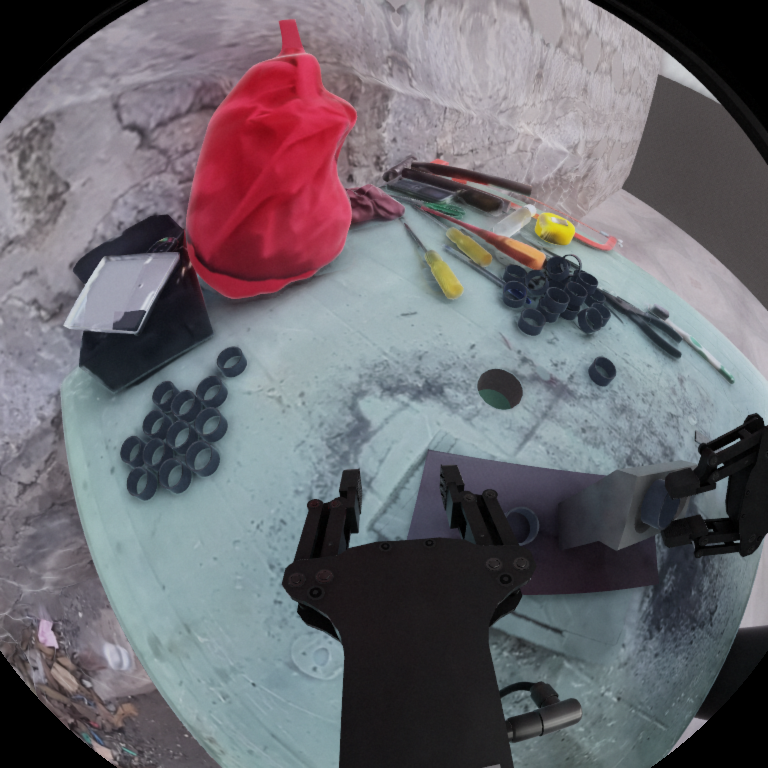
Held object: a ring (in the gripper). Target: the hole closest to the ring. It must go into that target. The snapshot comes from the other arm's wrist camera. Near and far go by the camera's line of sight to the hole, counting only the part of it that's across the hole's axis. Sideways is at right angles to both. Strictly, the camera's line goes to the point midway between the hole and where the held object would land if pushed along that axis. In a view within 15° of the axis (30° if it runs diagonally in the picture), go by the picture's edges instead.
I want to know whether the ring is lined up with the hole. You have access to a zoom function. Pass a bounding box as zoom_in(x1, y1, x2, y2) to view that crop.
zoom_in(590, 430, 700, 540)
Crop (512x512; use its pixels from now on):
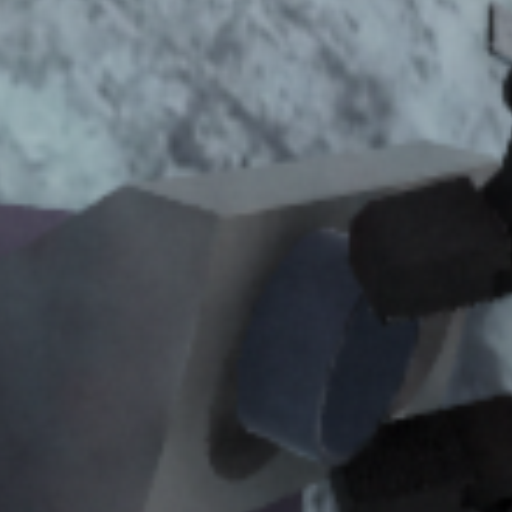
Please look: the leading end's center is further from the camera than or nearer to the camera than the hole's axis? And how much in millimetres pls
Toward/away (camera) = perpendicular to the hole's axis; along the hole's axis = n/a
1 mm further
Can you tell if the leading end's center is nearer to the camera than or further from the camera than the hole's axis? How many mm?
1 mm further
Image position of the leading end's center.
x=294, y=331
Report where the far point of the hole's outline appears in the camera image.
x=316, y=387
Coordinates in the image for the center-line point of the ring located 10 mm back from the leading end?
x=348, y=352
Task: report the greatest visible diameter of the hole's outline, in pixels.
239
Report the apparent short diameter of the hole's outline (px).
94
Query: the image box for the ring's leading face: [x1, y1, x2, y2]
[235, 228, 347, 432]
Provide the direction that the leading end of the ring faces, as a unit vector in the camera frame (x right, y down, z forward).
[-0.19, -0.05, 0.98]
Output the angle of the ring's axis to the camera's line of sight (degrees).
64
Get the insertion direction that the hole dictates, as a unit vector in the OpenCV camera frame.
[-0.19, -0.04, 0.98]
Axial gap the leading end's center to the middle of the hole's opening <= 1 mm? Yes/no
Yes
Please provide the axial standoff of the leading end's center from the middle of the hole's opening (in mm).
0
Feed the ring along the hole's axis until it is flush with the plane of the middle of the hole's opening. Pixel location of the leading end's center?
x=292, y=331
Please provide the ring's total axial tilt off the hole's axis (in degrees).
1
